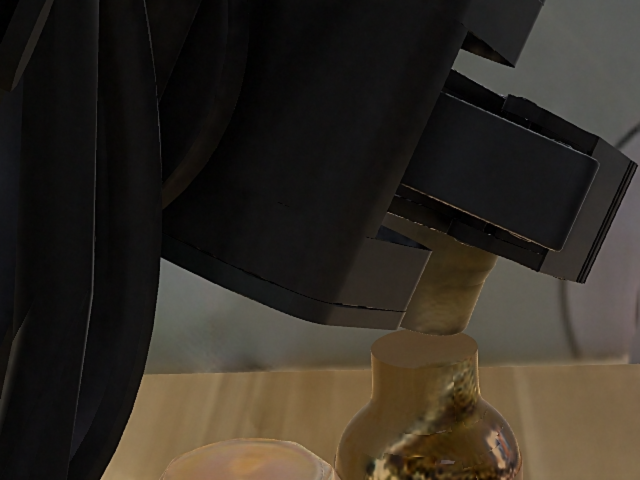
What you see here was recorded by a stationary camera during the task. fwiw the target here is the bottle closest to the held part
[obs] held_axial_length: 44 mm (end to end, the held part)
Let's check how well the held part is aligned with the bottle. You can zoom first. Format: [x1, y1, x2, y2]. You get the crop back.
[300, 190, 510, 400]
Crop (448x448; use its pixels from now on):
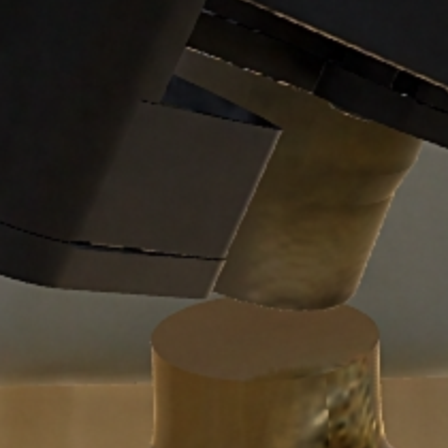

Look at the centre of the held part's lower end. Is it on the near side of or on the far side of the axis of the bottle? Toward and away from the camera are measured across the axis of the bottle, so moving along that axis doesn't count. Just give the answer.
Near side

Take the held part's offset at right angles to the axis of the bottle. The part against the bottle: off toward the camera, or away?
toward the camera

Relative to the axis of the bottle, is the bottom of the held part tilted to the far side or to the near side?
Far side

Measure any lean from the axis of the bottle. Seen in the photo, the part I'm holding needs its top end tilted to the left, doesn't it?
Yes

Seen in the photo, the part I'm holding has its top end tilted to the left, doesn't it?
No
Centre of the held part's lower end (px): (239, 252)
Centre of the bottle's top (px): (264, 335)
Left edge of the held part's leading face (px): (121, 219)
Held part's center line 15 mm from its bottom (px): (280, 129)
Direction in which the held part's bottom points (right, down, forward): [-0.27, 0.89, 0.36]
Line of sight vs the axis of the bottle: 67 deg
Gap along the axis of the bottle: 10.3 mm
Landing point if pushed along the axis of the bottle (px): (242, 339)
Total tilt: 19 deg
